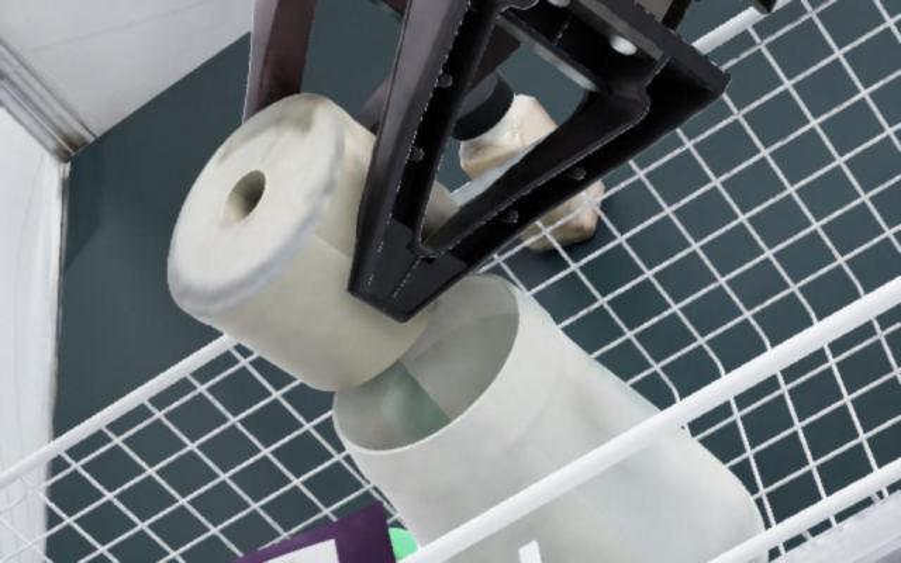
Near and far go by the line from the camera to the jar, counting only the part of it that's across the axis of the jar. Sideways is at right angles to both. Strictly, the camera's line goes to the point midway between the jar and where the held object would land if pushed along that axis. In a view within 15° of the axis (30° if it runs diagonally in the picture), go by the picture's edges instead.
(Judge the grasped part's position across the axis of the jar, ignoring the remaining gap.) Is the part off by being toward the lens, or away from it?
Away from the lens, 25.7 mm.
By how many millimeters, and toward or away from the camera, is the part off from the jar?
25.7 mm away from the camera.
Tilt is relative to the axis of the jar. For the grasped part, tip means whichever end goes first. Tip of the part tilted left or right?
Right
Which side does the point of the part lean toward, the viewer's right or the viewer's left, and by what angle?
The viewer's right, 11°
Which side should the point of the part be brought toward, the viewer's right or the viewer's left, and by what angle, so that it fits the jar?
The viewer's left, 11°
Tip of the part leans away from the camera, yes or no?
Yes
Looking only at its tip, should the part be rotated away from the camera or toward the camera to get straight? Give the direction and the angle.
Toward the camera, 2°
